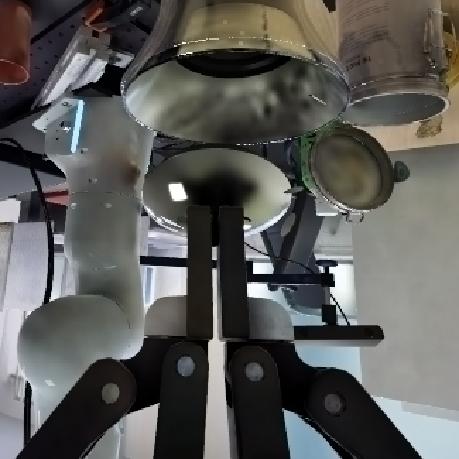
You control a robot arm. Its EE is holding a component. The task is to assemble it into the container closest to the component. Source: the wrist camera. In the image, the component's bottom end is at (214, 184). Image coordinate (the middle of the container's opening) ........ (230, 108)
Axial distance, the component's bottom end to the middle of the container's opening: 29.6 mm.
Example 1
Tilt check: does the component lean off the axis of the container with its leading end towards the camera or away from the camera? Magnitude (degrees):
Away, 26°
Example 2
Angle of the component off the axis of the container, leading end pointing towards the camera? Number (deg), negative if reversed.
-26
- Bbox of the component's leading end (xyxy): [152, 140, 278, 219]
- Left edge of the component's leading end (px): (152, 184)
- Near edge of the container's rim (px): (233, 51)
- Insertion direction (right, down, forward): [0.05, -0.96, 0.26]
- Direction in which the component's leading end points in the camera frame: [0.08, -0.75, 0.65]
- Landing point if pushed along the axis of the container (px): (215, 107)
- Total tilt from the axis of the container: 26°
